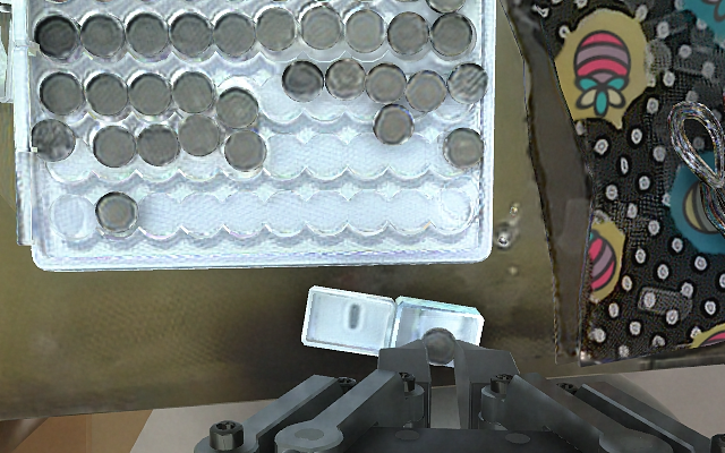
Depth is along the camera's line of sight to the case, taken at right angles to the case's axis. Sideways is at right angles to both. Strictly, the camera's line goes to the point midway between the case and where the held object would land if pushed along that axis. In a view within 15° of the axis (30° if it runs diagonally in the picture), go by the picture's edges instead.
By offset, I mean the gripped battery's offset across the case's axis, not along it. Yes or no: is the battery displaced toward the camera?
No
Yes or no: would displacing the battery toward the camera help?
Yes
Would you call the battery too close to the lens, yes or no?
No
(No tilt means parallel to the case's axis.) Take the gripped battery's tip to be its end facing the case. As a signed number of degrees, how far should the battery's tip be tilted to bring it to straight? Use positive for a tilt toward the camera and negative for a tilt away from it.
+8.0°
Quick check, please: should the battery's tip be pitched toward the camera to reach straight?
Yes
